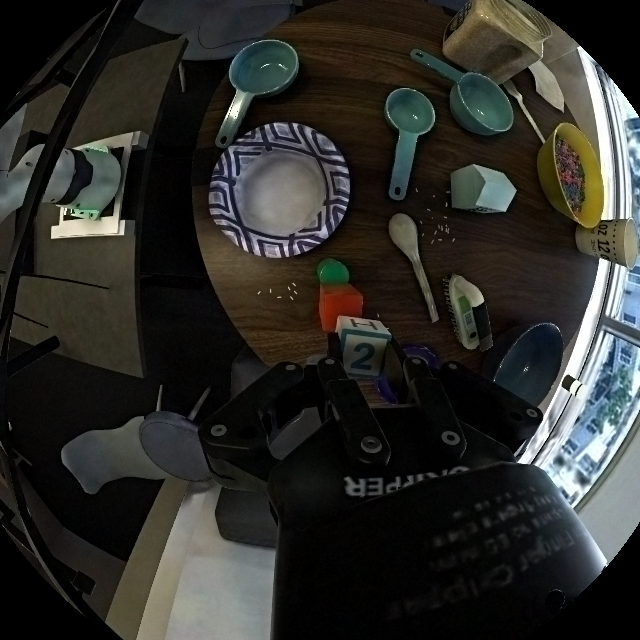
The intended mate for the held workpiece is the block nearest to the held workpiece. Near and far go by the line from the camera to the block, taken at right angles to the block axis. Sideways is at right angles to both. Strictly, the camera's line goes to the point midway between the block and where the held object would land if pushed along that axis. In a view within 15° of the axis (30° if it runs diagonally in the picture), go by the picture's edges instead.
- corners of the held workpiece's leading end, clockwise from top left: (337, 314), (380, 320), (371, 360), (330, 355)

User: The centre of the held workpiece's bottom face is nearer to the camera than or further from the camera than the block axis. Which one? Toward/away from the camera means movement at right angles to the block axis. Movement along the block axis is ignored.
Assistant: further

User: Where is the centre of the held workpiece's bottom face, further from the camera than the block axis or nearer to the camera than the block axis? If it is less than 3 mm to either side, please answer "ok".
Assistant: further
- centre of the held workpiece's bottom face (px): (355, 338)

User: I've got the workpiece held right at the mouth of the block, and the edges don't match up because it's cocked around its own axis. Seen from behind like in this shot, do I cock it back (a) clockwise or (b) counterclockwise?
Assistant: b

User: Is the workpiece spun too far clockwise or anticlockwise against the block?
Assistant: clockwise
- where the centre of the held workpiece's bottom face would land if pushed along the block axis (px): (350, 328)

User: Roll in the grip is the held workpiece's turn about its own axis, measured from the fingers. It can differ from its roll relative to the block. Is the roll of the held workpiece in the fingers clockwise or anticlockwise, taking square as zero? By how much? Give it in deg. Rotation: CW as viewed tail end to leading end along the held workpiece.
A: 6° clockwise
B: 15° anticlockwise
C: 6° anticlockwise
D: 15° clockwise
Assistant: A

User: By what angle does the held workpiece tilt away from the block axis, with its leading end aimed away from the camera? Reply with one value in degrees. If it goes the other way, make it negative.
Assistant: +2
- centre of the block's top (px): (343, 313)
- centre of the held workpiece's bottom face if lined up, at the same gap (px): (347, 321)
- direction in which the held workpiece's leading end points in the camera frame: [-0.02, -0.28, 0.96]
